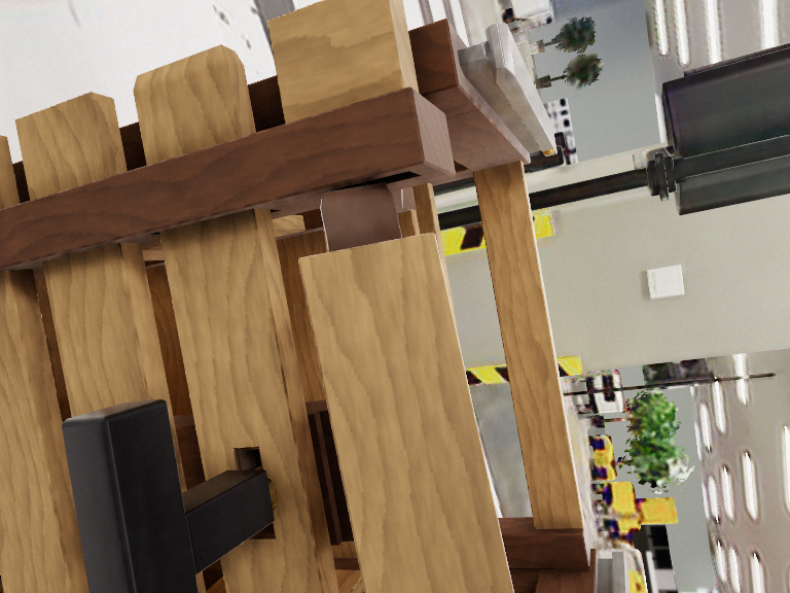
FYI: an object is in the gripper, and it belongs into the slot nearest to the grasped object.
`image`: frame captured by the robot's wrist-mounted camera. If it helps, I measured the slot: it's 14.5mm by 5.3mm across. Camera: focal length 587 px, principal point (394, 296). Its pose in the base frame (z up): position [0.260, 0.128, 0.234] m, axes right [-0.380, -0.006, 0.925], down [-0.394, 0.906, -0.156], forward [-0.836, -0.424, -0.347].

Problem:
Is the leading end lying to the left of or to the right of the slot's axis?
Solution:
Left
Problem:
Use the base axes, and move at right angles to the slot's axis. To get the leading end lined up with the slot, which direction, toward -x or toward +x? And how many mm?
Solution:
-x, 3.9 mm
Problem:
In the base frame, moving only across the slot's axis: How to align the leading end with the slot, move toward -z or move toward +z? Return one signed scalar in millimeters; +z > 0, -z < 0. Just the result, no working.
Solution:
+1.8
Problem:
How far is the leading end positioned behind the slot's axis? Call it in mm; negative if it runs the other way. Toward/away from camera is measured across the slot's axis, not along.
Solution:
-3.4
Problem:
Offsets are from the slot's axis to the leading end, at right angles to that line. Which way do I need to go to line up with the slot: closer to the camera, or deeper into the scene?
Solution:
Deeper into the scene.
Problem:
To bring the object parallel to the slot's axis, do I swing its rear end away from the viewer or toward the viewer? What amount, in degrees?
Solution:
Away, 6 deg
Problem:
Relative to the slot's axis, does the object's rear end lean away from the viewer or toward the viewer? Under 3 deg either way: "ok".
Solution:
Toward
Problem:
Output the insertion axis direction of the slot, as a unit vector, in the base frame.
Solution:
[0.48, -0.88, 0.00]
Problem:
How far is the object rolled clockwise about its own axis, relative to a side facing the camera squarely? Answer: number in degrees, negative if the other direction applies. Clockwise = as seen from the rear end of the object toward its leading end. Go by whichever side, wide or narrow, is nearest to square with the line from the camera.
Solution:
+4
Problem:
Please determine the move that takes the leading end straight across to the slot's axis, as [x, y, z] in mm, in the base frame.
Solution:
[-3.9, -2.1, 1.8]
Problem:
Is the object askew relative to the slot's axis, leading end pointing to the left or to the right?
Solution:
Left
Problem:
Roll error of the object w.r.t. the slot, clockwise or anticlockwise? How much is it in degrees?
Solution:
Clockwise, 26 deg
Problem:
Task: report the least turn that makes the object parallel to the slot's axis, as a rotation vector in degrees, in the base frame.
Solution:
[-4, -2, 5]
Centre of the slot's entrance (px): (372, 183)
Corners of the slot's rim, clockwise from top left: (327, 191), (406, 172), (417, 176), (341, 194)
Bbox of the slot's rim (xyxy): [327, 172, 417, 194]
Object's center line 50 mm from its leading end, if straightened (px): (405, 484)
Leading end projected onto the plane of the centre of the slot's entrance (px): (352, 183)
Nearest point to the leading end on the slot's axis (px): (373, 189)
